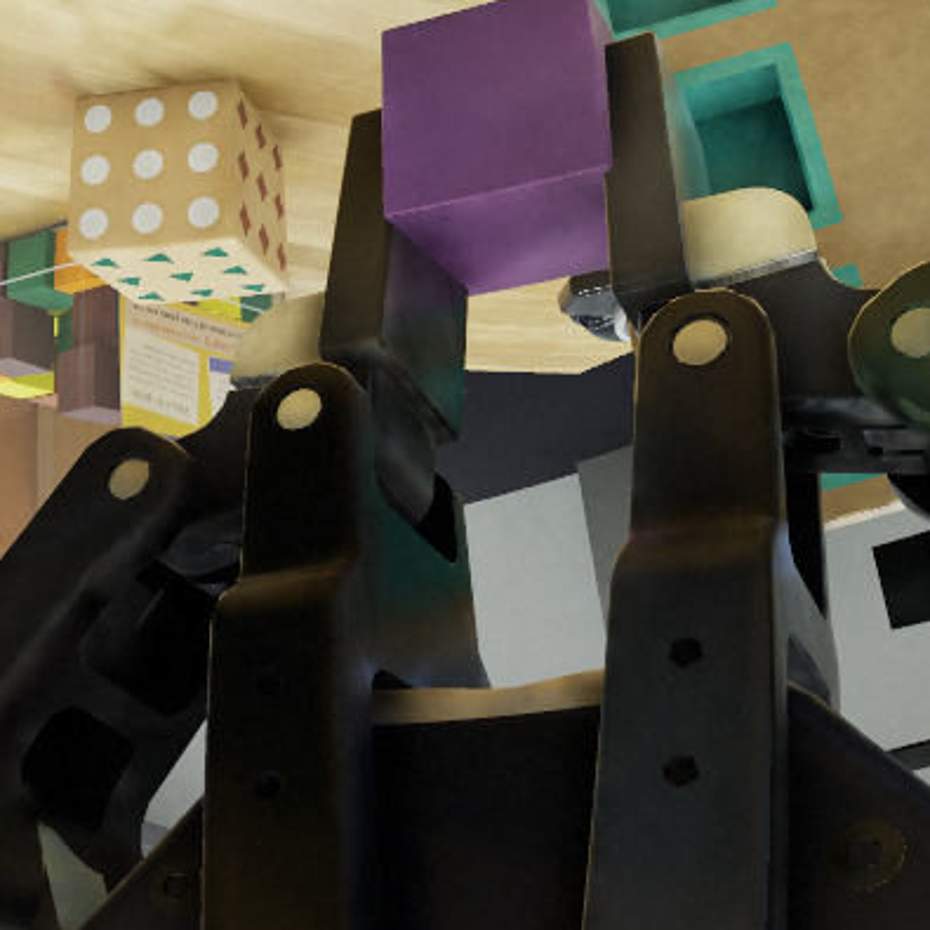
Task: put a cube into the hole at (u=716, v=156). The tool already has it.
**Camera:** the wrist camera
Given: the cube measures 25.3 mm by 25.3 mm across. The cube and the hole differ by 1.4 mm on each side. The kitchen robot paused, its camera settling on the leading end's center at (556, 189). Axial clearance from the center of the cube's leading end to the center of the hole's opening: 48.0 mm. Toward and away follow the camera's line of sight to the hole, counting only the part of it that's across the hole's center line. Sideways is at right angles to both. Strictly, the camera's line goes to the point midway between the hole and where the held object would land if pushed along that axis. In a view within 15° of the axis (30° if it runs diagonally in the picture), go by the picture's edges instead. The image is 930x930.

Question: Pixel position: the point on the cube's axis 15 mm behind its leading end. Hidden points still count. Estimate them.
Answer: (517, 137)
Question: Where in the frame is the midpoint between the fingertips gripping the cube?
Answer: (530, 135)
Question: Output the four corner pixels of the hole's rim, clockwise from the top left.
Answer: (620, 104), (776, 62), (818, 208), (651, 253)
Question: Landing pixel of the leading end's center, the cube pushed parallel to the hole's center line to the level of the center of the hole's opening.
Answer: (623, 281)
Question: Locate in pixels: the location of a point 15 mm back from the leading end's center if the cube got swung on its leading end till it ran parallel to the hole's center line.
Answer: (526, 147)
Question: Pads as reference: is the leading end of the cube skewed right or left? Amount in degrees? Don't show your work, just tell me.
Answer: 1° left
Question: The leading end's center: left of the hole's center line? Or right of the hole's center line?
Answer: Left
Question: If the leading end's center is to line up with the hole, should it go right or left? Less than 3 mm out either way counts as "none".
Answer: Right
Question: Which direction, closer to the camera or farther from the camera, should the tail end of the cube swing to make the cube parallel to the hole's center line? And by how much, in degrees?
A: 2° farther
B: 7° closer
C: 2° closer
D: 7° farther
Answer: B
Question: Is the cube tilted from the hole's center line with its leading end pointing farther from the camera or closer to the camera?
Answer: Closer
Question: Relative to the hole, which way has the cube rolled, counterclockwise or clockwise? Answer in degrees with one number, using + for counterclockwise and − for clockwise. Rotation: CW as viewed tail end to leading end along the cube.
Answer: -2
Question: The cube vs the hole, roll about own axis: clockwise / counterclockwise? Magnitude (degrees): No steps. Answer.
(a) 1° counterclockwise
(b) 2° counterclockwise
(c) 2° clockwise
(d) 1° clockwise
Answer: c
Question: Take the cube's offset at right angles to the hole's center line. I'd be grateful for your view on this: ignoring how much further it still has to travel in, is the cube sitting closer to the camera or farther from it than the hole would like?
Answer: closer
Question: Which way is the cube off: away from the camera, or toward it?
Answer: toward
